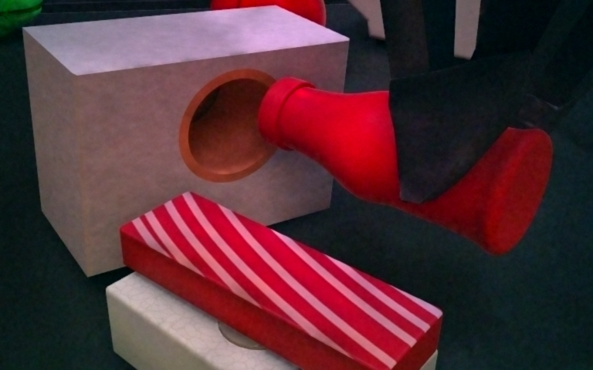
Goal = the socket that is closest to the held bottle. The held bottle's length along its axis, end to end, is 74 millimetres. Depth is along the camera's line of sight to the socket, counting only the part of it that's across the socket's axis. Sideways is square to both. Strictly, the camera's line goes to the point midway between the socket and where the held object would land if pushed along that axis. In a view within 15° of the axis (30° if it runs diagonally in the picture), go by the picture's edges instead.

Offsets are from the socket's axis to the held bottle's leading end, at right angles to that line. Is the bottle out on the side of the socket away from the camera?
Yes
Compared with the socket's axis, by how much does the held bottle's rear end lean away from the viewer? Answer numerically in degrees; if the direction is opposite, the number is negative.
+12
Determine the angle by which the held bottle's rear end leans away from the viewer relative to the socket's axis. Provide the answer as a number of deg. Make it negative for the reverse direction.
+12
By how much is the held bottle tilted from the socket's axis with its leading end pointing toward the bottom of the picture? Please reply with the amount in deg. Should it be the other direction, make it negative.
+11
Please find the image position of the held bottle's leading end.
[280, 110]
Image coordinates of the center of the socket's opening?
[236, 127]
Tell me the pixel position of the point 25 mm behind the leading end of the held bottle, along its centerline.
[351, 135]
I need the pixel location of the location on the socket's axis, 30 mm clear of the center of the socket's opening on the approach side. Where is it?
[294, 170]
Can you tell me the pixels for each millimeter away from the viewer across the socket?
2.7
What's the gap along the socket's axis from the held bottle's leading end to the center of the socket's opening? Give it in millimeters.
6.8 mm
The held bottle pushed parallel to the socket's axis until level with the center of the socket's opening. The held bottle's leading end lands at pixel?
[267, 102]
